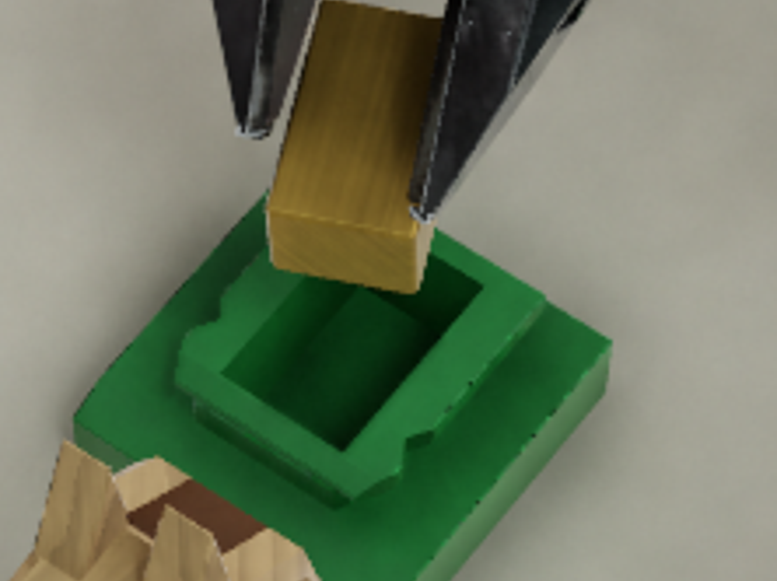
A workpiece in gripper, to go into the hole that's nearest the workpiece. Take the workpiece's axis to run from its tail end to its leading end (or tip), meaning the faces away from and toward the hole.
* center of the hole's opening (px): [352, 329]
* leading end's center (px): [371, 176]
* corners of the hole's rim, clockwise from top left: [362, 209], [486, 285], [342, 454], [217, 374]
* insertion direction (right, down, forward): [0.07, 0.47, 0.88]
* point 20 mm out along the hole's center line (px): [354, 235]
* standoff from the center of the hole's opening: 32 mm
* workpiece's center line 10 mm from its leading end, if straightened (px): [372, 122]
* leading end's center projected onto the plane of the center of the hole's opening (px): [366, 333]
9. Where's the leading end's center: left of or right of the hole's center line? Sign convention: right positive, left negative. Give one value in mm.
+2
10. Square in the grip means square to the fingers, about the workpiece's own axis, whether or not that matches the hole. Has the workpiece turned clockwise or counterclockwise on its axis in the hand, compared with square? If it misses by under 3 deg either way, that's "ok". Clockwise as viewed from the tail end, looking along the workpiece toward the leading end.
counterclockwise
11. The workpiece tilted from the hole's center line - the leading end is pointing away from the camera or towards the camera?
away
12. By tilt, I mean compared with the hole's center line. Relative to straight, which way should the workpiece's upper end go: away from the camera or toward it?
Its upper end should go away from the camera.
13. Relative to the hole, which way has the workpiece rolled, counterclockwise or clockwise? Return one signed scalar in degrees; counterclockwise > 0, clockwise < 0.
+23
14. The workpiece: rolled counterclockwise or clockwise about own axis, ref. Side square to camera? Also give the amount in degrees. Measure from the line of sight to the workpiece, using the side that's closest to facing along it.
clockwise, 16 deg
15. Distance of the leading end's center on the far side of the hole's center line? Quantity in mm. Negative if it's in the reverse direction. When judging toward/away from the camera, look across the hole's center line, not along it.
0
